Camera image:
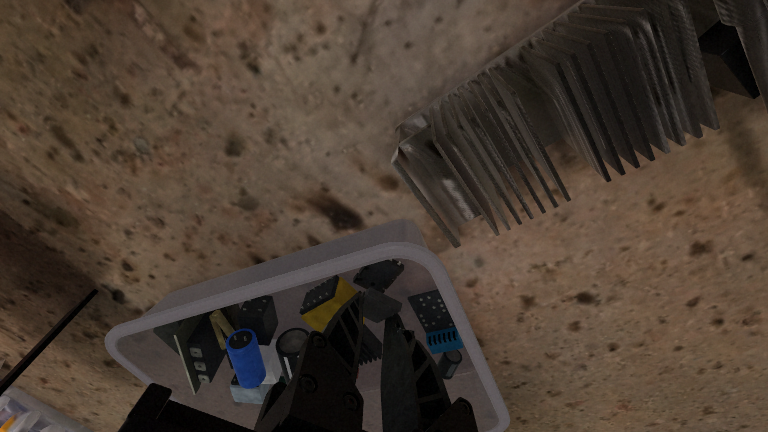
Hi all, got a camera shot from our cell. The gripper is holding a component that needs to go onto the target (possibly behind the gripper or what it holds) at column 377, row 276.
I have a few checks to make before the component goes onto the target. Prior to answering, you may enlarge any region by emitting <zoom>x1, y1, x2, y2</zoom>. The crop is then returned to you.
<zoom>310, 230, 430, 350</zoom>
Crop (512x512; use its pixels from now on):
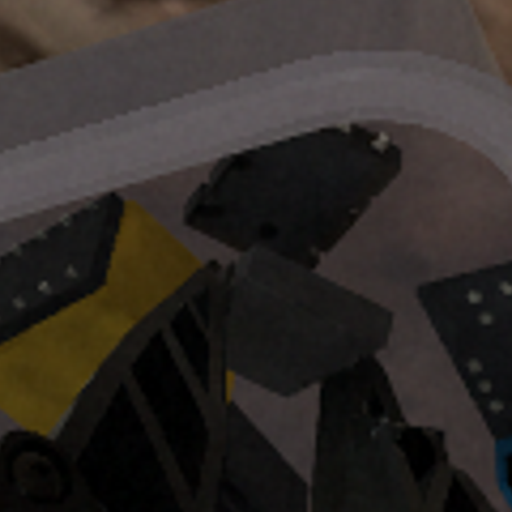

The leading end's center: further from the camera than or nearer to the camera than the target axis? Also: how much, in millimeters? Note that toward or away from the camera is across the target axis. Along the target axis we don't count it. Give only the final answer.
Further, 2 mm

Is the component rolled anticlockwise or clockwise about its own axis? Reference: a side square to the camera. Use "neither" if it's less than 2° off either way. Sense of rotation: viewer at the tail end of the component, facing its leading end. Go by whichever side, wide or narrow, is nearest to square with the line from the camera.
Clockwise

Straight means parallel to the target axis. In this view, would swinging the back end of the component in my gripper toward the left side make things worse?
Yes

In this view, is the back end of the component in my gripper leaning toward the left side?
Yes

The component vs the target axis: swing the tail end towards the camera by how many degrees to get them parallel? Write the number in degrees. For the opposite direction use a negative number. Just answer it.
18.4

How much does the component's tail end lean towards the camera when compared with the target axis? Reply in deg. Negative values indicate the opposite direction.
-18.4

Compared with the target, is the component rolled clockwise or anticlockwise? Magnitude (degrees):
0.0°

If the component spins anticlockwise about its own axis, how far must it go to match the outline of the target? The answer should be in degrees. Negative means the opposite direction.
0.0

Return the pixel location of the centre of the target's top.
(289, 198)

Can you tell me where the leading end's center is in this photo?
(278, 307)

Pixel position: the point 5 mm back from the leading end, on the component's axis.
(267, 343)

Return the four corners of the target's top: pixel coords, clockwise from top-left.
(275, 104), (403, 171), (301, 285), (180, 224)

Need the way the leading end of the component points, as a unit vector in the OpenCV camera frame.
[0.25, -0.74, 0.62]

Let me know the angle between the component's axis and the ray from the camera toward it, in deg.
65.2°

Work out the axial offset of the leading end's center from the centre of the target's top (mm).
18 mm

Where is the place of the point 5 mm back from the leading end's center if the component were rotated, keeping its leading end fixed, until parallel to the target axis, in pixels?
(274, 337)

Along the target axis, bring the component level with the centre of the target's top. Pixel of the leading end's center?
(290, 208)

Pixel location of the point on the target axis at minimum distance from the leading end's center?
(277, 297)
